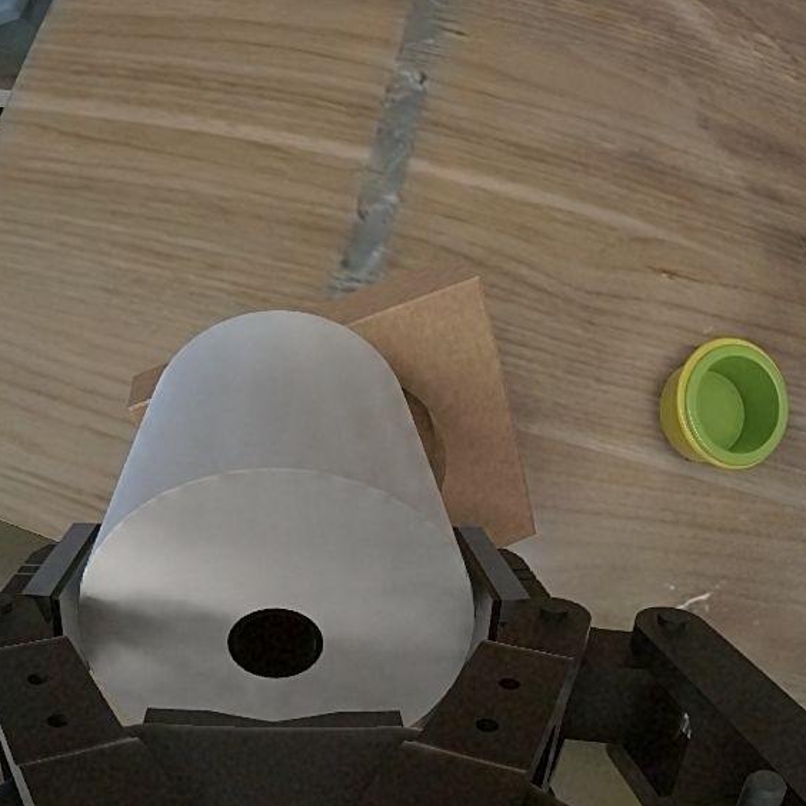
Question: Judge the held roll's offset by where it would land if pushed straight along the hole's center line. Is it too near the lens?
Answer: Yes

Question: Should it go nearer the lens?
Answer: No

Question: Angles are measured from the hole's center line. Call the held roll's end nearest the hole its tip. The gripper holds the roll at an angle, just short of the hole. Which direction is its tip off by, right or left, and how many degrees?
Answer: Right, 6 degrees

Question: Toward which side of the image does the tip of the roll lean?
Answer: Right

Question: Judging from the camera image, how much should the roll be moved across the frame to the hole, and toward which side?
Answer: 13.9 mm toward the right
